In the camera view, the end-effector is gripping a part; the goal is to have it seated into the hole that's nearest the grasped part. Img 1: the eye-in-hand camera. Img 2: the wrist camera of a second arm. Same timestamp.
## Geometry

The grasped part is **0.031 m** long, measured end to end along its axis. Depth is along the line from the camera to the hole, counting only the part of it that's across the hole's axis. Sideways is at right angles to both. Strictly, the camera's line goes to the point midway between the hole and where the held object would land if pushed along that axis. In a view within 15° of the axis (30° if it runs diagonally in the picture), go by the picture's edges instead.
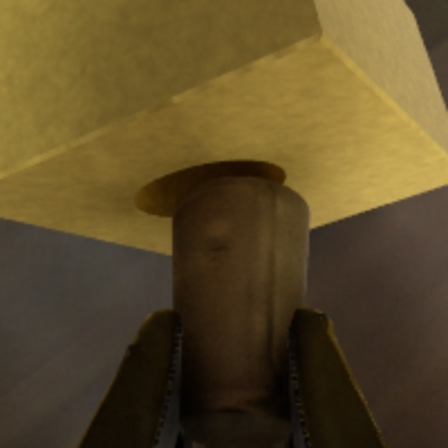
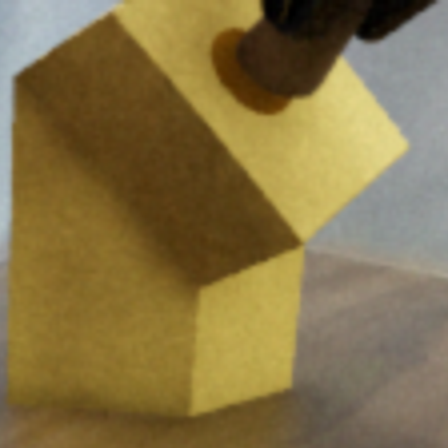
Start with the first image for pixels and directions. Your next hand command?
Tilt the part's back end 11° right and 15° away from the camera, pivoting on its leading end. Move the part 3.9 mm left. Then slide it straight in.
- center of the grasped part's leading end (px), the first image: (241, 214)
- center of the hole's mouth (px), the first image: (210, 190)
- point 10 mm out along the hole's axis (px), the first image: (221, 254)
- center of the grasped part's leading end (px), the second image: (278, 65)
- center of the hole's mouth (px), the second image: (252, 71)
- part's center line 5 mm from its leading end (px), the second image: (288, 53)
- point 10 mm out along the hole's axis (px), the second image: (282, 55)
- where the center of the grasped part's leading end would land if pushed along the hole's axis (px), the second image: (265, 72)
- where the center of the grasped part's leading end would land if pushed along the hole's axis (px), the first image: (236, 186)

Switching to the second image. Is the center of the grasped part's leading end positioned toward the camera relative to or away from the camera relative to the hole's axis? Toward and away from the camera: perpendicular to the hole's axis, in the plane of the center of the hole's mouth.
away
